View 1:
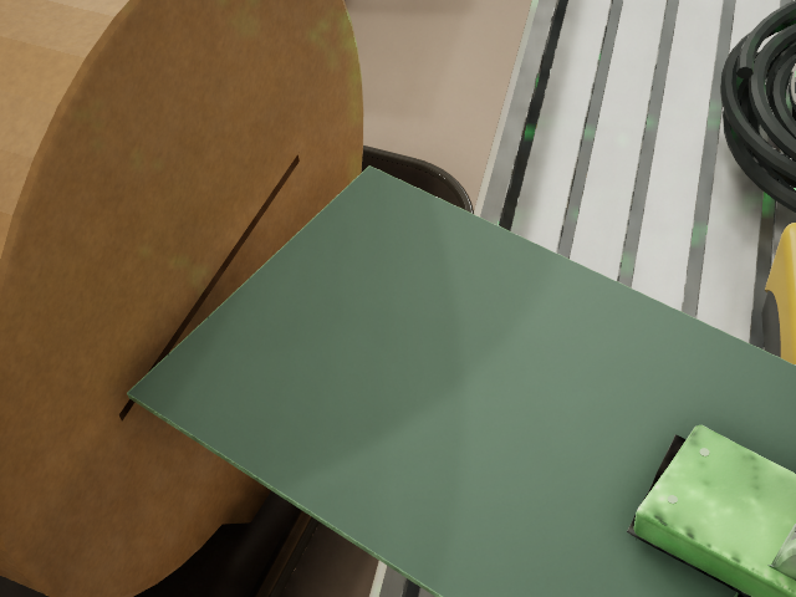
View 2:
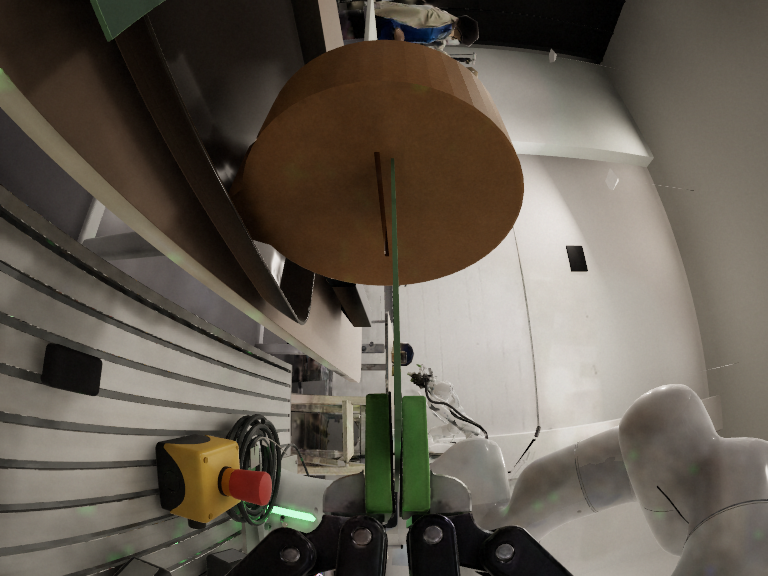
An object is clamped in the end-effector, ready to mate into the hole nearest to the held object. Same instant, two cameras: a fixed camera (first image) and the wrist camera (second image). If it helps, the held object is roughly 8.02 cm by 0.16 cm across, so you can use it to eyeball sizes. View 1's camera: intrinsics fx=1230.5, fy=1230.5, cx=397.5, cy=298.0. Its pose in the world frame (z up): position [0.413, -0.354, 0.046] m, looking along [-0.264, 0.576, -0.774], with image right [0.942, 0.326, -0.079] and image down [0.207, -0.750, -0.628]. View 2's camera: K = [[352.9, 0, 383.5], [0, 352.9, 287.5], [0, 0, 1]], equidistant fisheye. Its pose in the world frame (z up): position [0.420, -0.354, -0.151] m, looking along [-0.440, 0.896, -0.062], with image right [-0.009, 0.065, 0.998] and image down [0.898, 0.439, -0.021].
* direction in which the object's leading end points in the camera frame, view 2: [0.01, -0.72, 0.70]
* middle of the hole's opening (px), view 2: (382, 212)

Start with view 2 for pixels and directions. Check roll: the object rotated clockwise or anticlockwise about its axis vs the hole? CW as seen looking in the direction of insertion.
clockwise

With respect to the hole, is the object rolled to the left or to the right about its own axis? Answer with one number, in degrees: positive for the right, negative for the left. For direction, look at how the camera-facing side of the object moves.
+2
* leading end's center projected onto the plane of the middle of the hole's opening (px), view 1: (212, 259)
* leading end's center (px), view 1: (257, 273)

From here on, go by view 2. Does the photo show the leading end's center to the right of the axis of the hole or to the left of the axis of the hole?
right

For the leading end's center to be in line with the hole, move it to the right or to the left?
left

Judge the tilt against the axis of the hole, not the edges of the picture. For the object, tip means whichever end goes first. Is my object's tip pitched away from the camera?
Yes.

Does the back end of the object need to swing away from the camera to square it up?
Yes
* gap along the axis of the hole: 11.4 mm
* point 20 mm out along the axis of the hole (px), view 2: (382, 240)
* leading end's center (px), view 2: (393, 227)
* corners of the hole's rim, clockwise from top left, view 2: (373, 152), (379, 151), (389, 256), (385, 256)
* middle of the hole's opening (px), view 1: (216, 277)
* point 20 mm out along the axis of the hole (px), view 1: (294, 302)
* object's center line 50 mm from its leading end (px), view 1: (442, 374)
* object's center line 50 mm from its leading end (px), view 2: (394, 299)
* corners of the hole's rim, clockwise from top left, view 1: (298, 154), (299, 161), (121, 421), (118, 414)
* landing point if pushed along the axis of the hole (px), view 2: (393, 212)

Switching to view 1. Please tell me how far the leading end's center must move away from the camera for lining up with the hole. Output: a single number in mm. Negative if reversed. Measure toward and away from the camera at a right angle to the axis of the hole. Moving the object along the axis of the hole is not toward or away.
+4.6

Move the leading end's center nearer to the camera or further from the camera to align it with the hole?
further
